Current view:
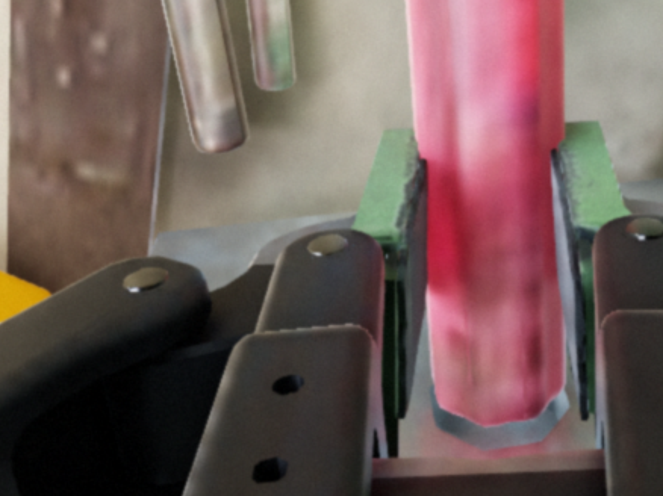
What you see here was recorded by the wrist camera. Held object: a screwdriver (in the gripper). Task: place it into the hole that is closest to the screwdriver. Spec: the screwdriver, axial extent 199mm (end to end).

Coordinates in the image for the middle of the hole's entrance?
(498, 396)
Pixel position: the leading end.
(498, 389)
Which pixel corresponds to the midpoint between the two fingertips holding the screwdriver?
(491, 189)
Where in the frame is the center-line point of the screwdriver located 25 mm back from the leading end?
(492, 263)
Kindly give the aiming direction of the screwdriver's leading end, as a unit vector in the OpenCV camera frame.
[0.04, 0.94, 0.33]
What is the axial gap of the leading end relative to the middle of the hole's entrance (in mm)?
3
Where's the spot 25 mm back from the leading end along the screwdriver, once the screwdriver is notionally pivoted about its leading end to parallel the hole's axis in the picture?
(496, 268)
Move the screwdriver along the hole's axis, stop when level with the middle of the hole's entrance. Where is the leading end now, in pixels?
(498, 403)
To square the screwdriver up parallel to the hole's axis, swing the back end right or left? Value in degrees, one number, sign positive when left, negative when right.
-1
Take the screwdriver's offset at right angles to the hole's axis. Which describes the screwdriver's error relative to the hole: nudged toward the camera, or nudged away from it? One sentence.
It's nudged toward the camera.
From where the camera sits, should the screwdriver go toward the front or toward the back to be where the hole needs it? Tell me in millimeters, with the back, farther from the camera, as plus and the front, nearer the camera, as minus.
+2 mm
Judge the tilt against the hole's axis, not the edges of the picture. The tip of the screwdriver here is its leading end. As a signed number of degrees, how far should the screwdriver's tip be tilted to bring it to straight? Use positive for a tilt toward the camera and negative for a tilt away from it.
-4°
